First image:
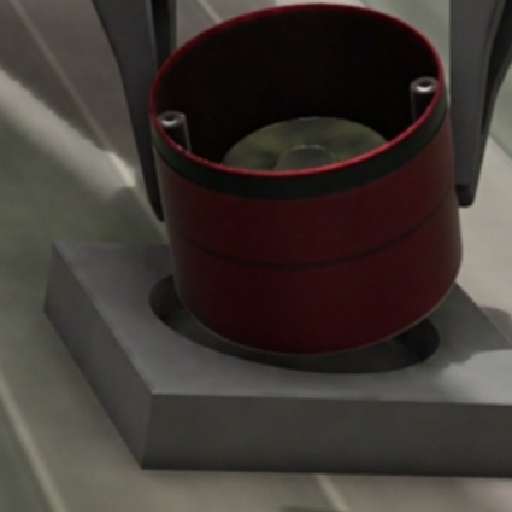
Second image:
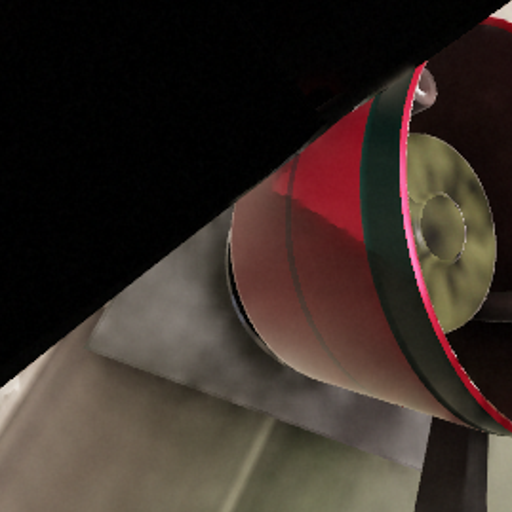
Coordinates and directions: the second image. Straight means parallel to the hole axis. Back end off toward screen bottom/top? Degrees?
Toward screen top, 4.5°

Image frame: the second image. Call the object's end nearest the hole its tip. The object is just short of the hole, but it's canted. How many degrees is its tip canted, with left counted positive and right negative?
+23.1°

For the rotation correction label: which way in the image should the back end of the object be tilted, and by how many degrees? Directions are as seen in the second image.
Left, 23.1°

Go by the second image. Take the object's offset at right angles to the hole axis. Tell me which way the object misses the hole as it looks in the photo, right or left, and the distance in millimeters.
Left, 1.6 millimeters

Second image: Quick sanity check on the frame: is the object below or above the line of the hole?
Above

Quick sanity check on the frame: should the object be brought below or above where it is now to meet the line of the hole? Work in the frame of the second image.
Below
